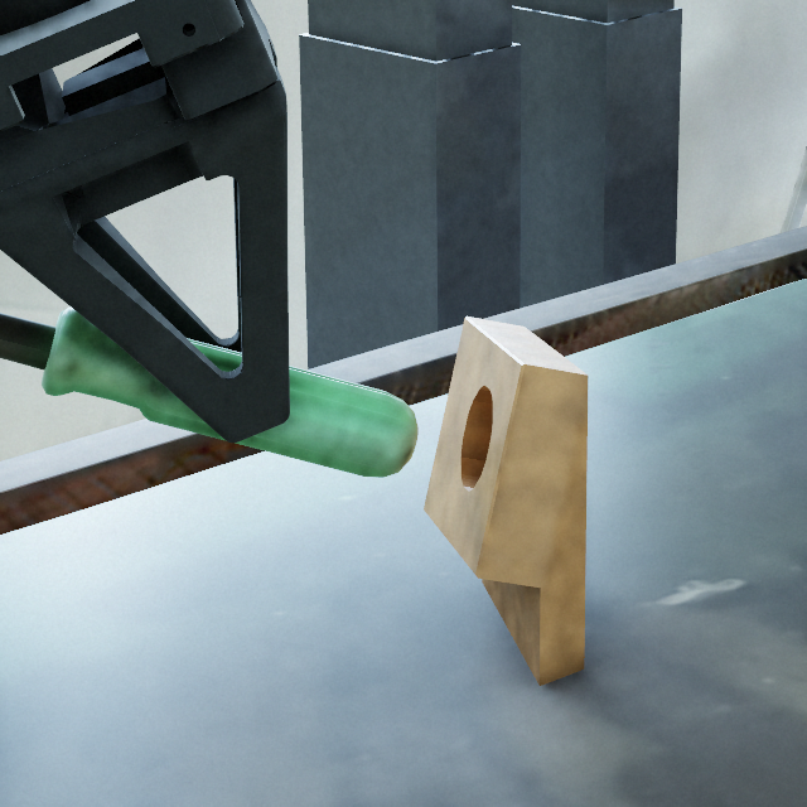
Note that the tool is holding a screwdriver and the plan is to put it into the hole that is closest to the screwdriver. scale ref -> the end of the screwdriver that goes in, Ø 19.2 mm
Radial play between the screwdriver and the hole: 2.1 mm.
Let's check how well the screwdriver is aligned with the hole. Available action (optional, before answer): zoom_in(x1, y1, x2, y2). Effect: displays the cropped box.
zoom_in(220, 320, 550, 650)
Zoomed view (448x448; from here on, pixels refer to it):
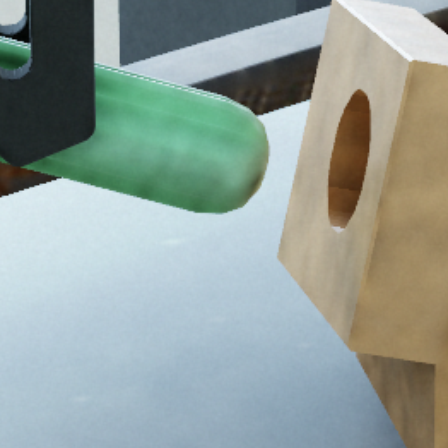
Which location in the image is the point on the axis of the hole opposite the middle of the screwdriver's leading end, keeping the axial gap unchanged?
x=269, y=147
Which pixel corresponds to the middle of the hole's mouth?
x=348, y=160
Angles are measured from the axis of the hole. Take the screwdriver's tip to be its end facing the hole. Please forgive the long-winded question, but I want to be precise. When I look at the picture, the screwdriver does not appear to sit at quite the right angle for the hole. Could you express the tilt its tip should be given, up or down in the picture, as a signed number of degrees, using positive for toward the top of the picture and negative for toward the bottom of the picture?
+5.1°
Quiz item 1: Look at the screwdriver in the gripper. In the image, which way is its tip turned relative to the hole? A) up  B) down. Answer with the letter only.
B
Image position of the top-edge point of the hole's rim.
x=360, y=88
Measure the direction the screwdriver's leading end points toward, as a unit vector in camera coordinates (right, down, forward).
[0.95, 0.25, 0.19]
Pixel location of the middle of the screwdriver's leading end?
x=264, y=168
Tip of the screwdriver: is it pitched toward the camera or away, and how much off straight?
Toward, 2.1°
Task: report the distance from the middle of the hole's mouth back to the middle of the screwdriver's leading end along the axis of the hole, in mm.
13.7 mm
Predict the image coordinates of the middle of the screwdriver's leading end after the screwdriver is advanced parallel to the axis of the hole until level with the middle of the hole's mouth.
x=343, y=182
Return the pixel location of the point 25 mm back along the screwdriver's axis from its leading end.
x=118, y=130
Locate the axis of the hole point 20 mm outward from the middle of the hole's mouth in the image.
x=232, y=140
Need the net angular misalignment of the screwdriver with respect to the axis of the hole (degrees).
5.5 degrees
